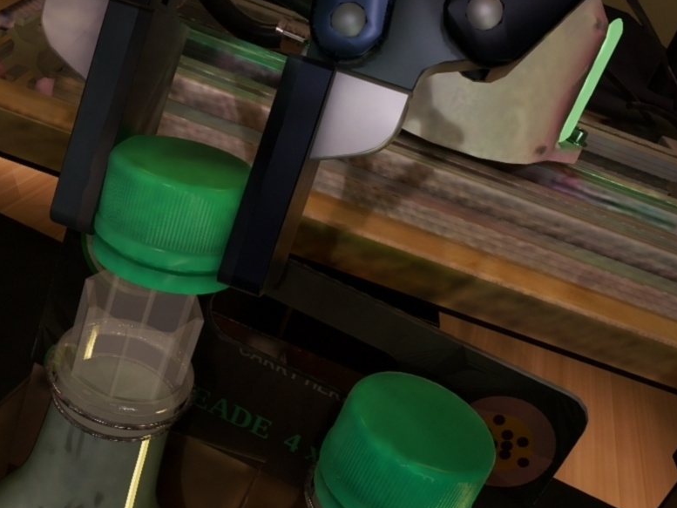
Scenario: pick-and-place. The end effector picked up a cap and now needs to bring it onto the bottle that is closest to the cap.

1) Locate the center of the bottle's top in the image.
[145, 299]
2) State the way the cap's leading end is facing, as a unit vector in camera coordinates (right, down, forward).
[-0.25, 0.89, 0.38]
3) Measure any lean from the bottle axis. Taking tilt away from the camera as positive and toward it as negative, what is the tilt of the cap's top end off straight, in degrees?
+6°
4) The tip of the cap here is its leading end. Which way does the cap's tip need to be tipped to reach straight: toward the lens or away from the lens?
Away from the lens, by 6°.
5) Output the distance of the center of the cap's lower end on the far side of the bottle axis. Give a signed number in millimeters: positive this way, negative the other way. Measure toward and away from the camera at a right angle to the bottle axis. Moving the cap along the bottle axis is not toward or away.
4.0
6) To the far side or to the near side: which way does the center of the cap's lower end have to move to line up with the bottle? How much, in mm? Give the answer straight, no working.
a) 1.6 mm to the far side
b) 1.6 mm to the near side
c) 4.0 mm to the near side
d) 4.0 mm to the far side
c
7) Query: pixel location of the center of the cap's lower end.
[165, 259]
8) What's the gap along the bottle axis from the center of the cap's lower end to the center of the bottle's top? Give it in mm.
6.4 mm
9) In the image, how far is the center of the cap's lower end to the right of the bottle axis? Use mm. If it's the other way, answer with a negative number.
1.4
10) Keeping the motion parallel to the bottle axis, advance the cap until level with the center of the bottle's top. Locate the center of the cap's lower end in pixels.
[156, 290]
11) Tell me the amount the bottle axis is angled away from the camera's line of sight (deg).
57
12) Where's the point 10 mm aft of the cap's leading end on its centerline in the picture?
[178, 205]
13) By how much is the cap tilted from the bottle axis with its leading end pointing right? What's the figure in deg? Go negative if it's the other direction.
4
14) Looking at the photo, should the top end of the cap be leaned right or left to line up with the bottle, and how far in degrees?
Right, 4°
